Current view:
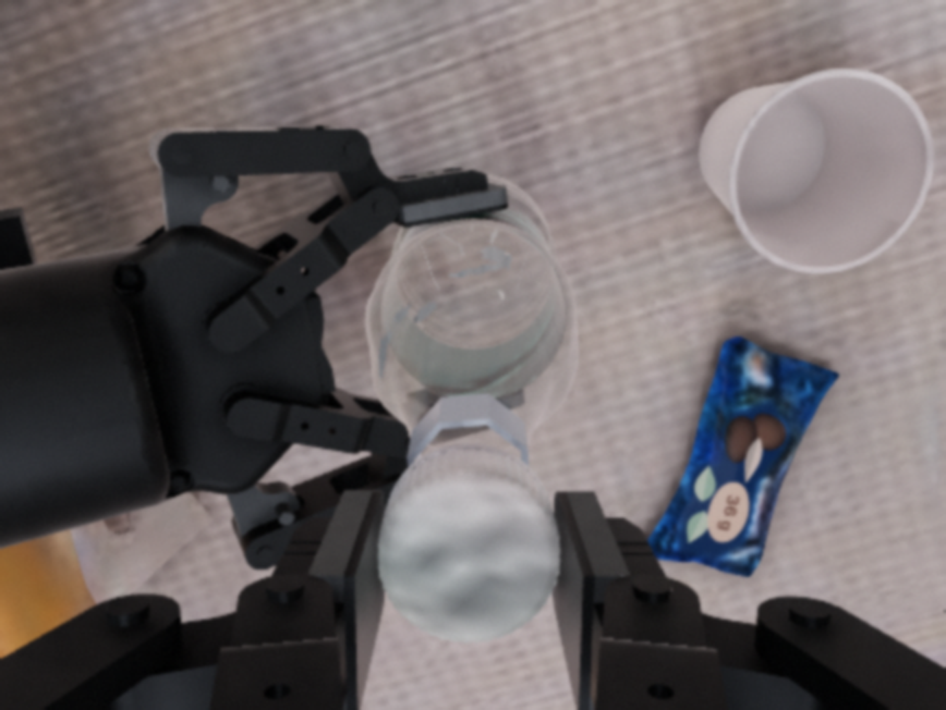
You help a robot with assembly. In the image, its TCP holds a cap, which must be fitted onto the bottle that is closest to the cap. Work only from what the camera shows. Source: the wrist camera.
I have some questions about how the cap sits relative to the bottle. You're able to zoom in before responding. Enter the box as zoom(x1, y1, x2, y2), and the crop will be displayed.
zoom(300, 350, 610, 660)
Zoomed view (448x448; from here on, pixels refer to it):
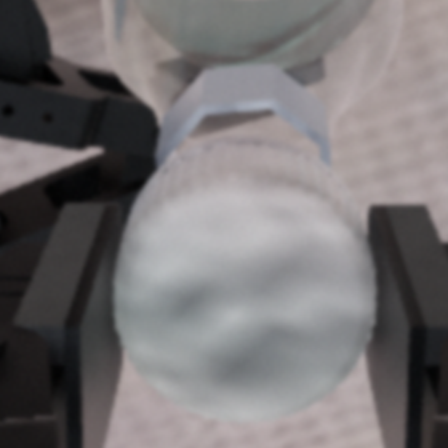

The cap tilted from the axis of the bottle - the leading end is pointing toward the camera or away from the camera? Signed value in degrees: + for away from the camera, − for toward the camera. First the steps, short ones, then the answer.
If it were straight, the cap would be seen about 30° from end-on
It's seen about 22° from end-on
Its tail end leans 30 - 22 = 8° toward the camera, so its leading end points away from the camera
Answer: 8

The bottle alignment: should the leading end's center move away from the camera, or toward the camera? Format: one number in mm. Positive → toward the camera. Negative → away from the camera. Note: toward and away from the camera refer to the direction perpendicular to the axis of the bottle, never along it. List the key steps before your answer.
Leading end at (245, 250), bottle at (245, 181)
Gap along the axis ≈ 15.0 mm
Pushed straight on, it lands at (246, 195)
Its miss has a component of 14.1 px away from the camera
Scale that way ≈ 6.35 px/mm
Offset = 14.1 / 6.35 = 2.2 mm
Answer: 2.2

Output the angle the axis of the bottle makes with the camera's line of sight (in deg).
27°

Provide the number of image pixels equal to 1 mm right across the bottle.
7.1

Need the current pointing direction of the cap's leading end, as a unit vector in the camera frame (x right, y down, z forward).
[0.00, -0.19, 0.98]
